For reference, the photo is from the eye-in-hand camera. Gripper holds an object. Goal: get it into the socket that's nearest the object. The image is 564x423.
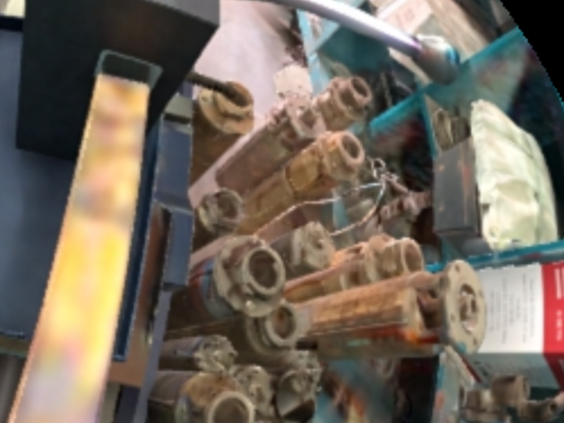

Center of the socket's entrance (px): [127, 72]
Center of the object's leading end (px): [120, 90]
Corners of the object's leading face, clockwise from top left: [98, 70], [150, 83], [141, 110], [93, 99]
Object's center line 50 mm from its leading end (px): [95, 224]
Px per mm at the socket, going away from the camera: 1.8
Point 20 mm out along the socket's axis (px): [119, 118]
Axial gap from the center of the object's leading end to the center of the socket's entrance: 11.9 mm
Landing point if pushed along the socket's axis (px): [125, 64]
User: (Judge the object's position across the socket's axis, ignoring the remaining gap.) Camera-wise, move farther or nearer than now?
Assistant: Farther
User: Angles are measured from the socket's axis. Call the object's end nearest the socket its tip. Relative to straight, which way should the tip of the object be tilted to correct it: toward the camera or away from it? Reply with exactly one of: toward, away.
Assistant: toward
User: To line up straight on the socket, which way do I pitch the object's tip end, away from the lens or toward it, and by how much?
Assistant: Toward the lens, 8°
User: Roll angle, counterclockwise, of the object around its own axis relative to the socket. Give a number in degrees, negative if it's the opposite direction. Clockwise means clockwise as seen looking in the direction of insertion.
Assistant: 5
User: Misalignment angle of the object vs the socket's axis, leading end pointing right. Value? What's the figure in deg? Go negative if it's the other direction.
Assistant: 0
